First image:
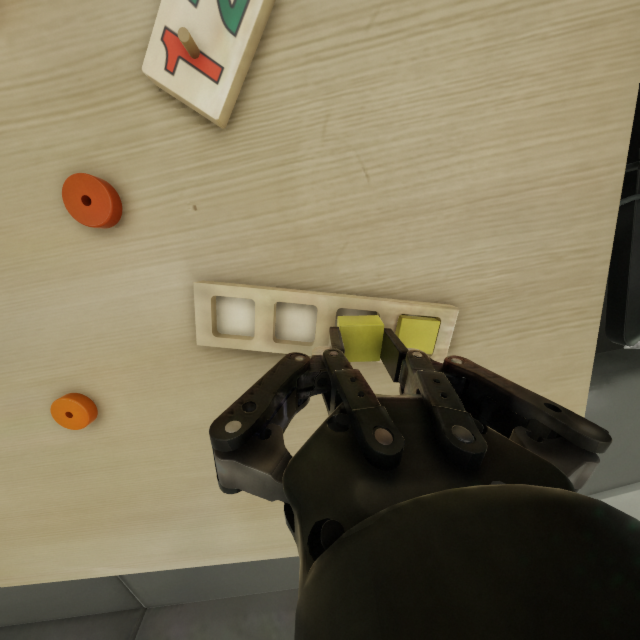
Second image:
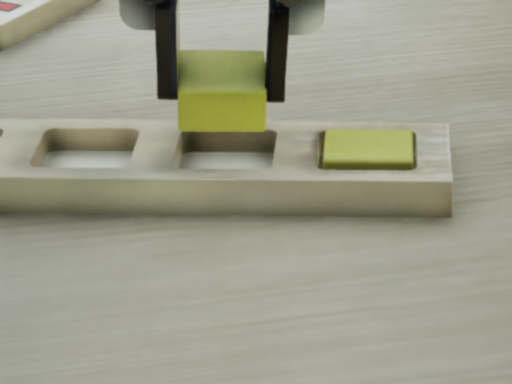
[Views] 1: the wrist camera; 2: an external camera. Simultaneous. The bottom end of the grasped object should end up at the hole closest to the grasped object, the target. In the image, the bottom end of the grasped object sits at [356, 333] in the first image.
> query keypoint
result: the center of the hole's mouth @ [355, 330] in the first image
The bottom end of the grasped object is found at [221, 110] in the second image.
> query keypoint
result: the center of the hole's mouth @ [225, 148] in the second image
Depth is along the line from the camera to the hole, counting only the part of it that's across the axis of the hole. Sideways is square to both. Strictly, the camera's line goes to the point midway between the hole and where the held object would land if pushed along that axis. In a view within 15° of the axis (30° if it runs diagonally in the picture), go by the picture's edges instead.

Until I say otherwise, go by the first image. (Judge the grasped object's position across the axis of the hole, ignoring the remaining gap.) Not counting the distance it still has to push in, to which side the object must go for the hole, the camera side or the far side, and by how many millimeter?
To the far side, 2.7 mm.

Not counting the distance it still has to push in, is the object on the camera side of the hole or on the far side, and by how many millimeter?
On the camera side, 2.7 mm.
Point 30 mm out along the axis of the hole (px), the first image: [361, 344]
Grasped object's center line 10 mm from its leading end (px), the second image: [221, 86]
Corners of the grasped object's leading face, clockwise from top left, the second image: [178, 88], [262, 89], [265, 133], [177, 132]
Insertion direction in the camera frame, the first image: [0.01, -0.28, 0.96]

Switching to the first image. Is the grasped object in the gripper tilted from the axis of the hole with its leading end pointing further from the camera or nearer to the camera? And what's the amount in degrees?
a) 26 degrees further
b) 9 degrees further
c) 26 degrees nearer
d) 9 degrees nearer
d

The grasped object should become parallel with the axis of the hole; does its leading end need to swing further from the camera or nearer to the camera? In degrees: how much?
9 degrees further

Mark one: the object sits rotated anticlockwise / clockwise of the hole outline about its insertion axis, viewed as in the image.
anticlockwise
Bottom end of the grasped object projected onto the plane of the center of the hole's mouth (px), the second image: [222, 145]
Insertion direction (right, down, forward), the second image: [0.02, 0.91, 0.42]
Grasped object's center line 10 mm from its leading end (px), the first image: [359, 339]
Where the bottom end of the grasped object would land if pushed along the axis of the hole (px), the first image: [354, 327]
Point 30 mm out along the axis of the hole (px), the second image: [222, 70]
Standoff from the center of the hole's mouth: 13.7 mm
